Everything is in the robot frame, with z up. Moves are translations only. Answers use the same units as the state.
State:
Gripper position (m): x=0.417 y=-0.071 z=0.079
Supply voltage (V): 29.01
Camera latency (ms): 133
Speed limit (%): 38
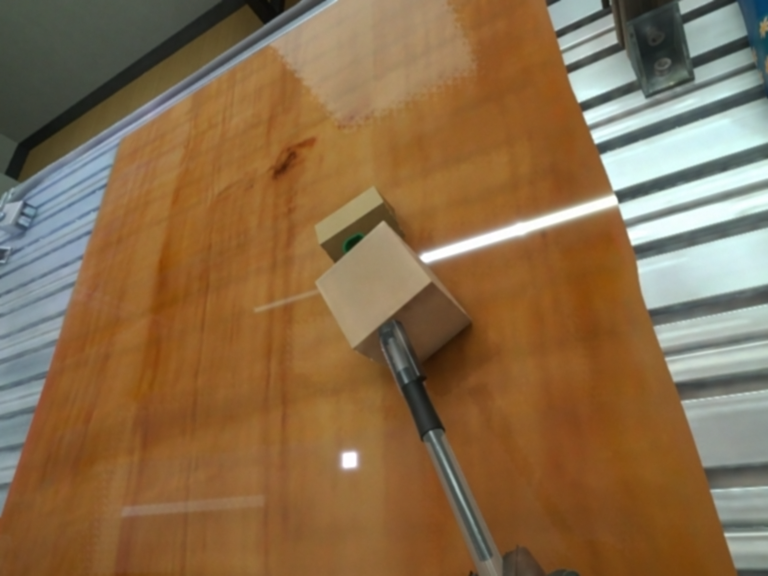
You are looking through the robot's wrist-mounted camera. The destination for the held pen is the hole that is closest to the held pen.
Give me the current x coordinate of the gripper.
0.417 m
